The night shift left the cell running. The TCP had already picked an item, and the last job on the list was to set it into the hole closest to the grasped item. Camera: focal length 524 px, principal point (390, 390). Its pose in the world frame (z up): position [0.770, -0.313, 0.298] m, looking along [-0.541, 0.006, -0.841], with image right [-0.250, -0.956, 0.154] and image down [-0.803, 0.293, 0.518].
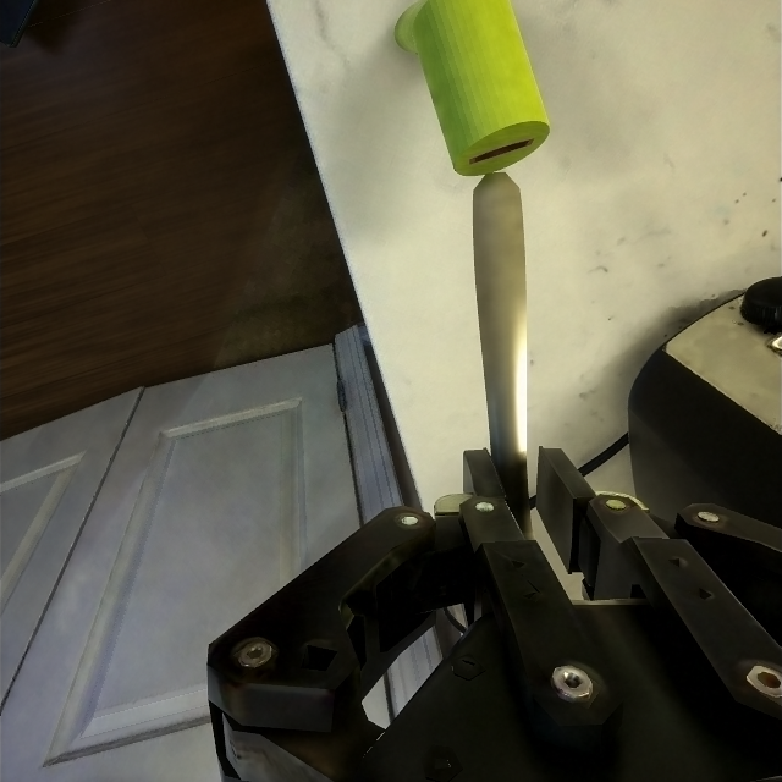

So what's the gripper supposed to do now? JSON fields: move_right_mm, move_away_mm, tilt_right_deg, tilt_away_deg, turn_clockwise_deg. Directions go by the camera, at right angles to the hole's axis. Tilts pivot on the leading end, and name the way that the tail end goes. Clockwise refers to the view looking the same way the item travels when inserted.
{"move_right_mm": 4.1, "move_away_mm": 0.5, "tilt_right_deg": 13, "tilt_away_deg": 9, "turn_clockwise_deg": 0}
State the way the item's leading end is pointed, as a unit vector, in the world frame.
[0.75, -0.27, -0.60]
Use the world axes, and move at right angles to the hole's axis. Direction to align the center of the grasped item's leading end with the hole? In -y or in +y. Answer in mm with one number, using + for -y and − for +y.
4.0
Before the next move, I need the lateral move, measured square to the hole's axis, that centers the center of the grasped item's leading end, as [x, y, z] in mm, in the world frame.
[0.5, -4.0, 0.7]
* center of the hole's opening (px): (501, 150)
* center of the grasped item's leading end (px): (495, 173)
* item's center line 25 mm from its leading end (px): (498, 243)
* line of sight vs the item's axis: 62.7°
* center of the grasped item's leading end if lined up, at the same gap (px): (507, 169)
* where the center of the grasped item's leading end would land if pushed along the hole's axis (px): (489, 155)
